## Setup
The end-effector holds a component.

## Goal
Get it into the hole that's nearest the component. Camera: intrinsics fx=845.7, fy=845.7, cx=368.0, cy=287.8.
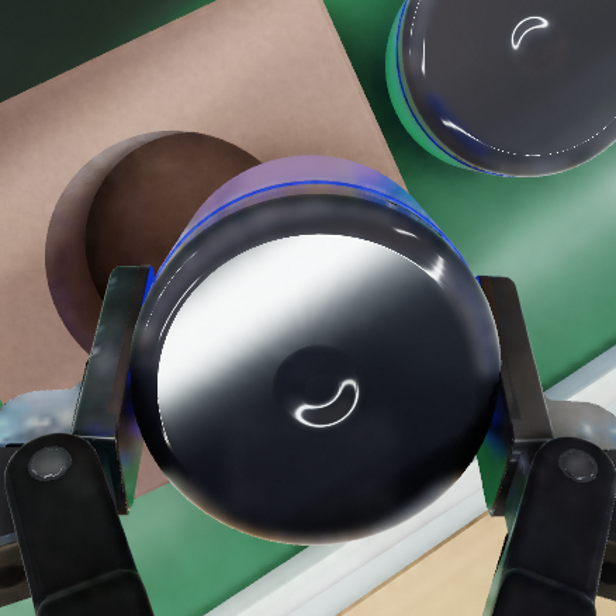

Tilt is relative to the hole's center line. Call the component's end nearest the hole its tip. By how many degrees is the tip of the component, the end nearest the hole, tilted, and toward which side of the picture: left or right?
2° to the left

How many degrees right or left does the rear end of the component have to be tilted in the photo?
2° left.

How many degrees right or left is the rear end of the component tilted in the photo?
2° right.

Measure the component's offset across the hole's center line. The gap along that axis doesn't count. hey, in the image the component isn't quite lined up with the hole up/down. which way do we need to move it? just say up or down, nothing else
up

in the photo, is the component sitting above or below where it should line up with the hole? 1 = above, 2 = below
2

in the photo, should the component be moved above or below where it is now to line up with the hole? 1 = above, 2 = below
1

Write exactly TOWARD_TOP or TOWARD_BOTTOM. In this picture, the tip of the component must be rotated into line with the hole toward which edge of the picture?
TOWARD_BOTTOM

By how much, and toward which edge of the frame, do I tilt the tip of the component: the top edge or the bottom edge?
5° toward the bottom edge

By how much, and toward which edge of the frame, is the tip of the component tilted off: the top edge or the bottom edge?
5° toward the top edge

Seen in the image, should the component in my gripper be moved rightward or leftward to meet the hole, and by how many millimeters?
Leftward, 30.7 mm

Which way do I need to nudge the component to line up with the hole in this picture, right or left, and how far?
Left, 30.7 mm
